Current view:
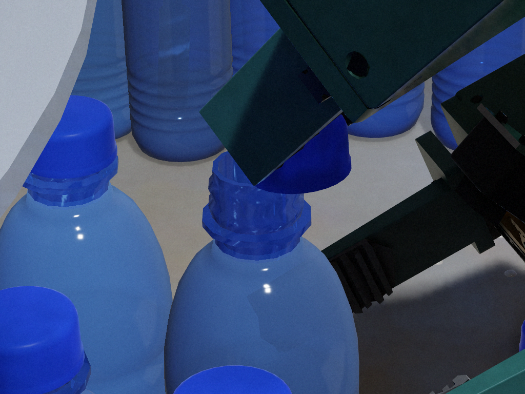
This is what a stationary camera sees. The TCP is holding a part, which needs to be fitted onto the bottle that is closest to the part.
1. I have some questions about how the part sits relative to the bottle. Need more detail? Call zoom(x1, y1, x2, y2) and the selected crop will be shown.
zoom(160, 40, 420, 300)
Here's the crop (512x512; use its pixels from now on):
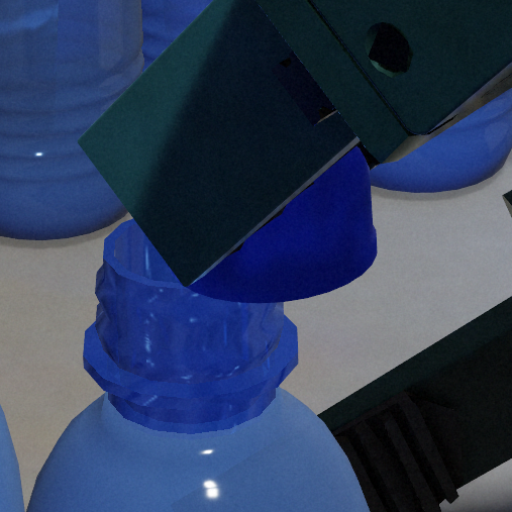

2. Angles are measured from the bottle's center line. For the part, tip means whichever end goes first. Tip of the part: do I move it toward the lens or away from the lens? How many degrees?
Away from the lens, 2°

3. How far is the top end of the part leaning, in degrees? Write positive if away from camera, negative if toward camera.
+2°

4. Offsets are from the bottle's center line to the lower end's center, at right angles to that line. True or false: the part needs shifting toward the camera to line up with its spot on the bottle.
False

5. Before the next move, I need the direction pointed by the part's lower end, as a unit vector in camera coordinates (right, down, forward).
[0.08, 0.88, 0.46]

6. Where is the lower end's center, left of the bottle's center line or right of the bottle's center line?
Right

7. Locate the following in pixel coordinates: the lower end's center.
(272, 254)

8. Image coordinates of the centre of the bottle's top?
(187, 246)

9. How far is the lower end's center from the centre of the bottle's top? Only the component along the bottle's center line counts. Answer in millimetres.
2.8 mm
